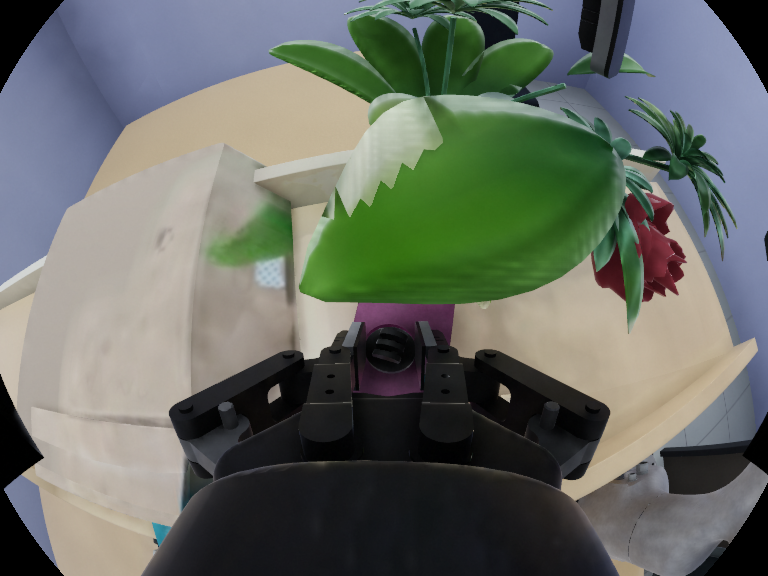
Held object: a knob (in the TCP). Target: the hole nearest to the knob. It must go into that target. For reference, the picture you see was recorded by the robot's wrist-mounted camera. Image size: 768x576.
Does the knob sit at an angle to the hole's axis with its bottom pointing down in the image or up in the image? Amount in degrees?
Down, 1°
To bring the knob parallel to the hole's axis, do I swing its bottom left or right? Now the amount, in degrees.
0°
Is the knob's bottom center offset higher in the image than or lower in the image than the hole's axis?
Lower
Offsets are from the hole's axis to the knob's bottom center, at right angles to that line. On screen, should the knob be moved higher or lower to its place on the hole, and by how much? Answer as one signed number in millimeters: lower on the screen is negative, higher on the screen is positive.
+3.7 mm
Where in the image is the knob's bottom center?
(390, 351)
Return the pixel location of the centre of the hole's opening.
(389, 346)
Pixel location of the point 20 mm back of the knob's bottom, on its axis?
(390, 343)
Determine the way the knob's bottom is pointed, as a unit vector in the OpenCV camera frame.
[0.03, 0.43, 0.90]
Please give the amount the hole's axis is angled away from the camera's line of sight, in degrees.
13°
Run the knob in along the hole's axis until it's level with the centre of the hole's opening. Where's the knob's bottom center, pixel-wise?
(390, 352)
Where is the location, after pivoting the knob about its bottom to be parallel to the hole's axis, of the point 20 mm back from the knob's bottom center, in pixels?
(390, 343)
